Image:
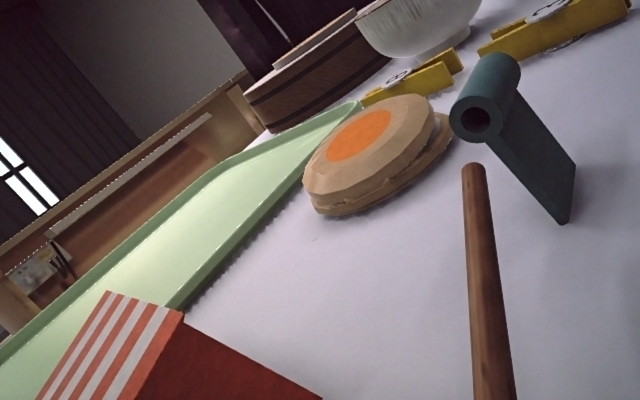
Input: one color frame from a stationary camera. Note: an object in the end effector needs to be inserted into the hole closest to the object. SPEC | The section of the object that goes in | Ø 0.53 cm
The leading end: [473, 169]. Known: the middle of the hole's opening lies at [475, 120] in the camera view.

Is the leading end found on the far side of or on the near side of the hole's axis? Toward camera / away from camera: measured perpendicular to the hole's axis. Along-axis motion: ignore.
near side
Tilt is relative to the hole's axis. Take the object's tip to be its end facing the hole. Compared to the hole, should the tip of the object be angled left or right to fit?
Right.
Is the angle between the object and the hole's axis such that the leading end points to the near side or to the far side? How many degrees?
3° to the far side
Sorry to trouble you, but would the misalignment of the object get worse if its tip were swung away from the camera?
Yes
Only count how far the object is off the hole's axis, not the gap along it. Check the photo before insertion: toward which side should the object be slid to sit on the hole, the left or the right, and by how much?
The left, 4.2 mm
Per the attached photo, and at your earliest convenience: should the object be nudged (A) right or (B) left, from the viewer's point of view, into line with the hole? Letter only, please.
B
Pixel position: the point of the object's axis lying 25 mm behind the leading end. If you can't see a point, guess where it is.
[480, 247]
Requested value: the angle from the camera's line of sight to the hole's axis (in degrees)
29
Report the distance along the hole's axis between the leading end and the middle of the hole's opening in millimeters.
30.4 mm
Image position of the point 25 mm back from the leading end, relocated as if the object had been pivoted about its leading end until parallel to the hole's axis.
[444, 241]
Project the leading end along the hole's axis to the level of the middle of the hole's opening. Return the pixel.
[497, 109]
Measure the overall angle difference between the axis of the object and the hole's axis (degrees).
15
